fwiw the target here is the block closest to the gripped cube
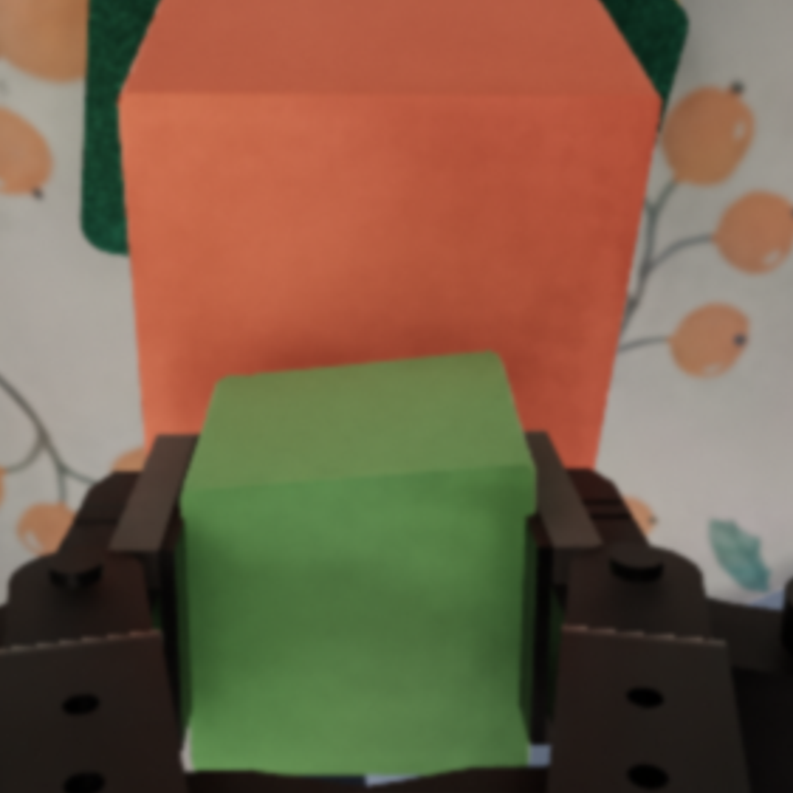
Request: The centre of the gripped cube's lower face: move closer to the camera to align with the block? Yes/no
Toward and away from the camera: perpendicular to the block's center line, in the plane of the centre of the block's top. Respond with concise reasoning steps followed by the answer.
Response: Leading end at (358, 483), block at (381, 332)
Gap along the axis ≈ 16.1 mm
Pushed straight on, it lands at (357, 414)
Its miss has a component of 81.6 px farther from the camera
Scale that way ≈ 5.79 px/mm
Offset = 81.6 / 5.79 = 14.1 mm
Final answer: yes
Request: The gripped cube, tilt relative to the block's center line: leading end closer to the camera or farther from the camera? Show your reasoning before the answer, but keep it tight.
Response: If it were straight, the gripped cube would be seen about 39° from end-on
It's seen about 23° from end-on
Its tail end leans 39 - 23 = 16° closer to the camera, so its leading end points farther from the camera
Final answer: farther
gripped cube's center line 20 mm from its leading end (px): (361, 548)
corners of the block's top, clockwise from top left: (111, 85), (664, 95), (596, 530), (148, 525)
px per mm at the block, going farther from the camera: 6.0
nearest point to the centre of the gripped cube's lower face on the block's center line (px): (384, 397)
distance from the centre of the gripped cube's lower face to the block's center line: 14.6 mm
